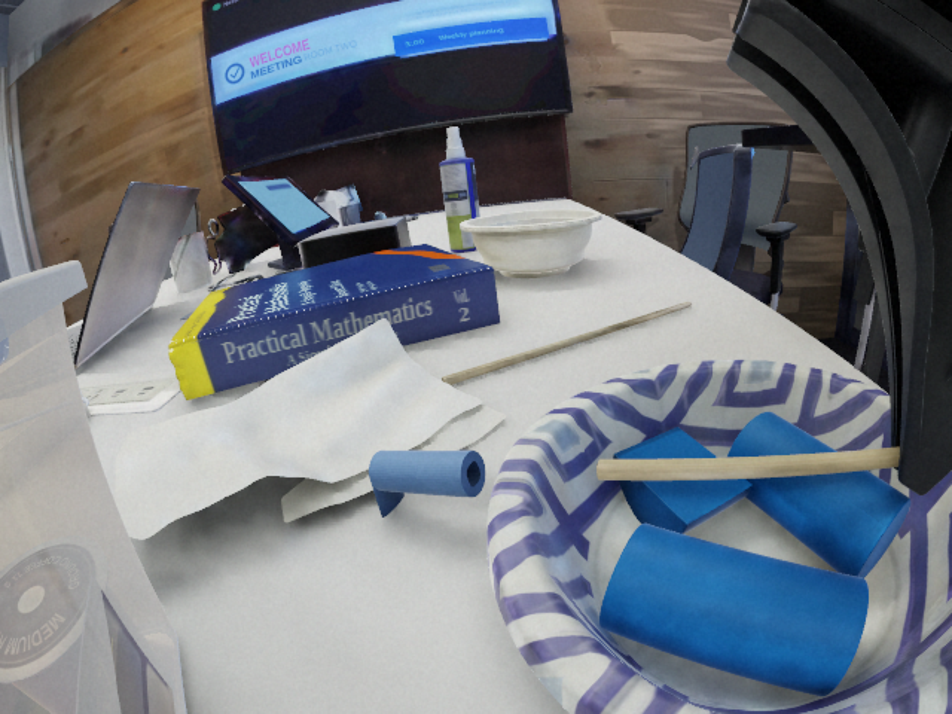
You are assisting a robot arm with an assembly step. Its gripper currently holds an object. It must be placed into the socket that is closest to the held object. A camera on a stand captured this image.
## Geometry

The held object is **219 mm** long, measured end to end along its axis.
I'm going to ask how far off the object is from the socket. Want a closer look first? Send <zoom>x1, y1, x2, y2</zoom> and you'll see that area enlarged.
<zoom>420, 370, 730, 680</zoom>
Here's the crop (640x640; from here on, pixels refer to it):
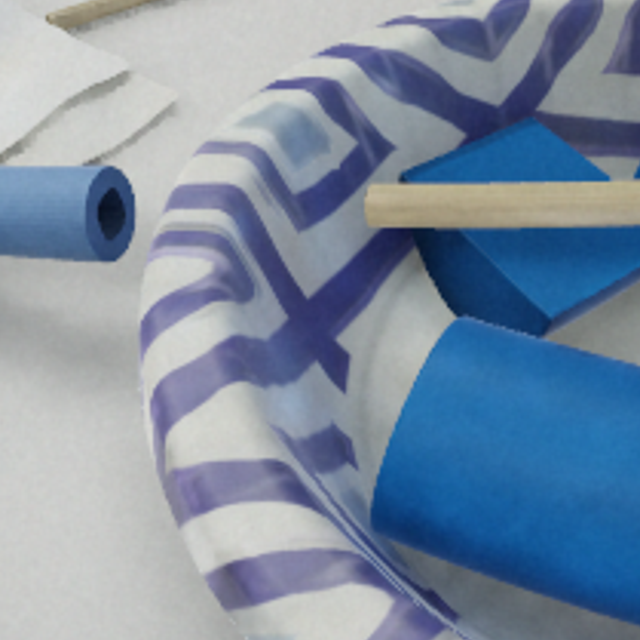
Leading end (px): (368, 205)
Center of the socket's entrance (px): (111, 214)
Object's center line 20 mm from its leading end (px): (514, 205)
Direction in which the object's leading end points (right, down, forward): [-0.87, 0.06, 0.48]
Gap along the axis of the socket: 39.6 mm
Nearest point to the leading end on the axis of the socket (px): (363, 214)
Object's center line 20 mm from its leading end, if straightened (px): (514, 199)
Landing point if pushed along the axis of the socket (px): (119, 206)
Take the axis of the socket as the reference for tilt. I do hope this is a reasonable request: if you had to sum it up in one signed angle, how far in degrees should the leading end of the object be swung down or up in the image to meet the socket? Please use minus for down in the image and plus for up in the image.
-2°
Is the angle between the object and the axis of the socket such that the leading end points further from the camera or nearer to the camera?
Nearer
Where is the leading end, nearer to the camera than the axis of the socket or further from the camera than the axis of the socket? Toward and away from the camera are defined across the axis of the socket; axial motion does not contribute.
Further
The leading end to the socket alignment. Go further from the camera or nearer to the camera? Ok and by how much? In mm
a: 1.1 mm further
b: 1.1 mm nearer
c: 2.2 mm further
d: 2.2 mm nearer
d
